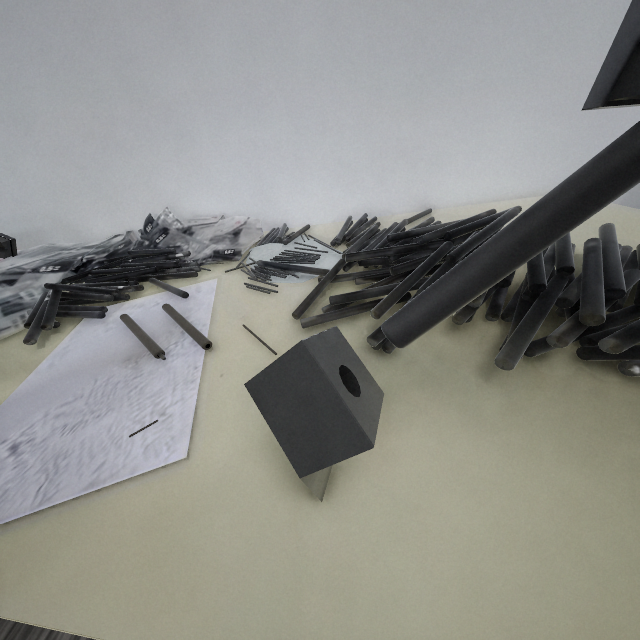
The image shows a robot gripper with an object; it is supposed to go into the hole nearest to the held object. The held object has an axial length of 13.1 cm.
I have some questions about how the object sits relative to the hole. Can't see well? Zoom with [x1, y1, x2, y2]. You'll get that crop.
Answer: [320, 200, 590, 470]
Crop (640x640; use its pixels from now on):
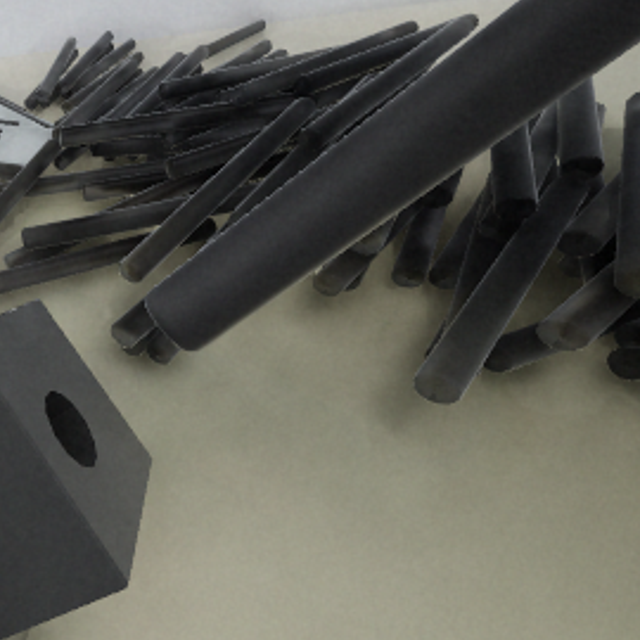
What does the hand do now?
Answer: Swing the object's tail end 4° toward the bottom of the picture, pivoting on its leading end. Shift the object 5.5 mm toward the bottom of the picture and 2.1 mm away from the viewer. Then push it straight in.
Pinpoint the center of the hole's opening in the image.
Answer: (71, 427)
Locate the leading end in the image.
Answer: (164, 327)
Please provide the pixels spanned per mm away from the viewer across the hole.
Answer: 2.5
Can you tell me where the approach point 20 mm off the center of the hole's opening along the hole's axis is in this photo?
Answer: (177, 365)
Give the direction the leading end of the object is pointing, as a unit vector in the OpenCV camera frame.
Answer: [-0.70, 0.64, 0.33]
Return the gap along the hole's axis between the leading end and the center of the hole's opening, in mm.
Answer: 21.8
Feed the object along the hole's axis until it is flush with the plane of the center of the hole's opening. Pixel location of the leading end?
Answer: (48, 400)
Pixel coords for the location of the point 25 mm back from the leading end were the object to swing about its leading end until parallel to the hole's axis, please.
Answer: (333, 221)
